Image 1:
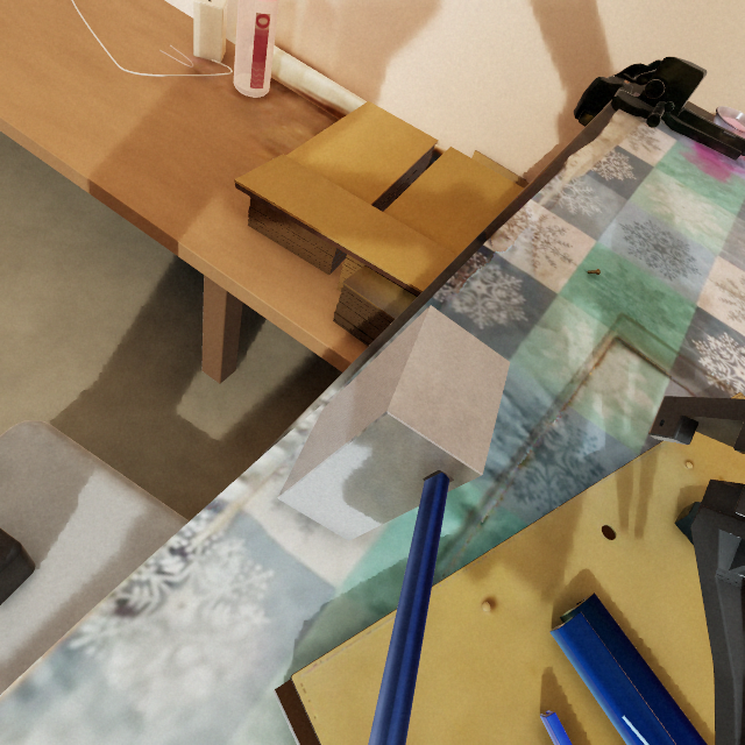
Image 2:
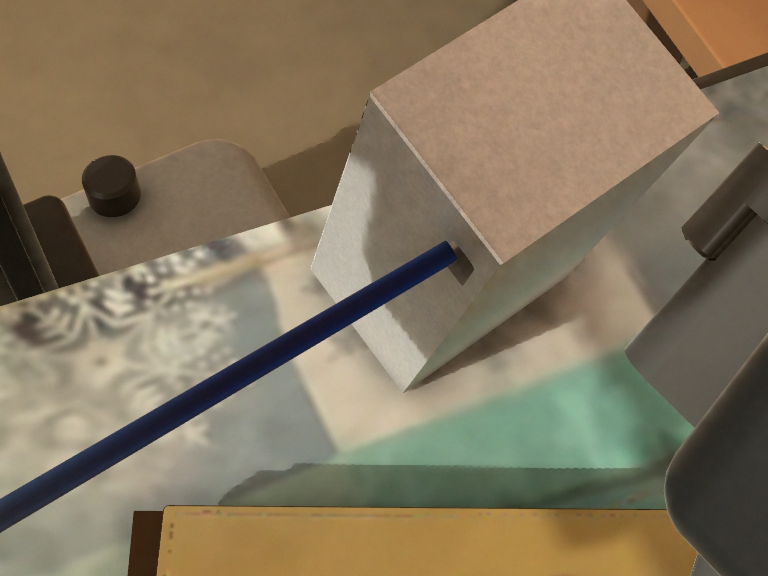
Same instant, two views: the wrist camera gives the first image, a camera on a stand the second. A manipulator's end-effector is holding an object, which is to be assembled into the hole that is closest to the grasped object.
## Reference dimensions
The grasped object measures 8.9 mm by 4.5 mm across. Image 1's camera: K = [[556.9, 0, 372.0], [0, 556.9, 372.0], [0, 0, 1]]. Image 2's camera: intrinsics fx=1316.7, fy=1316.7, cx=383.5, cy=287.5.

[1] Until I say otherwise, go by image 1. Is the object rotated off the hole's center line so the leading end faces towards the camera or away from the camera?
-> away
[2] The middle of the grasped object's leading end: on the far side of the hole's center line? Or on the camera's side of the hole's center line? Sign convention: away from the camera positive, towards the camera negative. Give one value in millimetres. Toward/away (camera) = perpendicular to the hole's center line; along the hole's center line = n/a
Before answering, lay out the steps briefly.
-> Image 1: leading end at (437, 479), hole at (438, 479)
Image 2: leading end at (442, 255), hole at (457, 263)
Let g be the gap along the axis, d the offset away from image 1's camera, and s the offset to the right in image 1
s ≈ -0.3 mm
In image 1 it looks 0.3 mm out along the axis: 0.86 g + 0.52 d = 0.3
In image 2 it looks -2.8 mm across the axis (down is positive): 0.57 d + 0.82 s = -2.8
Solving: g = 3.1 mm, d = -4.5 mm
=> -4.5
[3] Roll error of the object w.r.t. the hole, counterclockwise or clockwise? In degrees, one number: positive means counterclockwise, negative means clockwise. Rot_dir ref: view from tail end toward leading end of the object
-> -11
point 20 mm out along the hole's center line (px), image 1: (423, 528)
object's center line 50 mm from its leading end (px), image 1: (412, 609)
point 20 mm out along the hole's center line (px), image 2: (376, 319)
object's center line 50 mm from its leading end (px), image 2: (230, 379)
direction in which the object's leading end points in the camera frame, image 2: [0.75, -0.44, 0.50]
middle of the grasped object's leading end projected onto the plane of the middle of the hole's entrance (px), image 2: (454, 247)
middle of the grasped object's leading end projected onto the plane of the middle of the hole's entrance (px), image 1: (439, 472)
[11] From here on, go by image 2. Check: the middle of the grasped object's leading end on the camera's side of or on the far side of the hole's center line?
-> camera's side
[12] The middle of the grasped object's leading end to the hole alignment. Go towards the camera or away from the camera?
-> away
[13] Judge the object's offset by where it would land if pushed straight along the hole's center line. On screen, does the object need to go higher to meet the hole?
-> No
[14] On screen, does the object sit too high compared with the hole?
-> Yes
